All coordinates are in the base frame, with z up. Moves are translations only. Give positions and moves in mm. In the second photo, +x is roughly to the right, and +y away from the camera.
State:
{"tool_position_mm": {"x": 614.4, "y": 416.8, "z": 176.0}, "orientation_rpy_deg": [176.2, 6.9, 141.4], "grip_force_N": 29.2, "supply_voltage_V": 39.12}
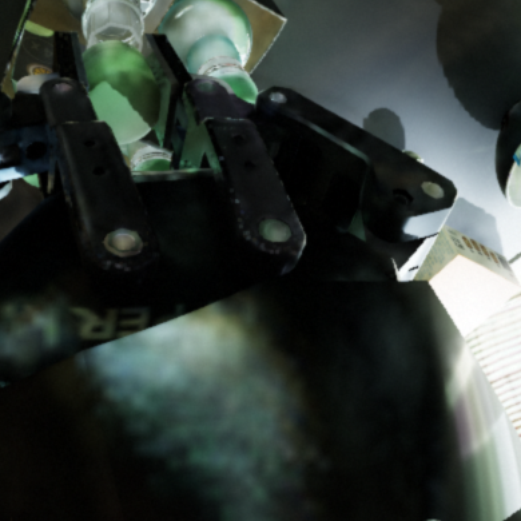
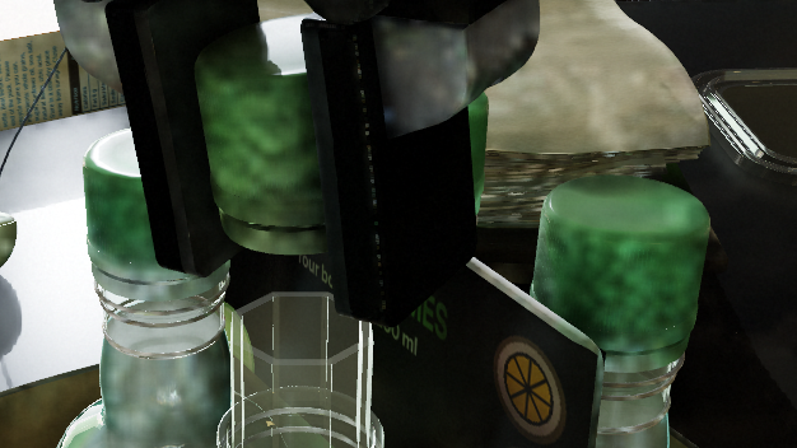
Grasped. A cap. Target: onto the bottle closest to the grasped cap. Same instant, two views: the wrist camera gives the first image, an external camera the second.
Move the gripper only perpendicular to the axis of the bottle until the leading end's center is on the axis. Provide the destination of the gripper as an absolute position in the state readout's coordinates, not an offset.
{"x": 612.6, "y": 417.5, "z": 176.0}
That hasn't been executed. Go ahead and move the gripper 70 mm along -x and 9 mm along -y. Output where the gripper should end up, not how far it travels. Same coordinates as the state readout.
{"x": 544.4, "y": 407.8, "z": 176.0}
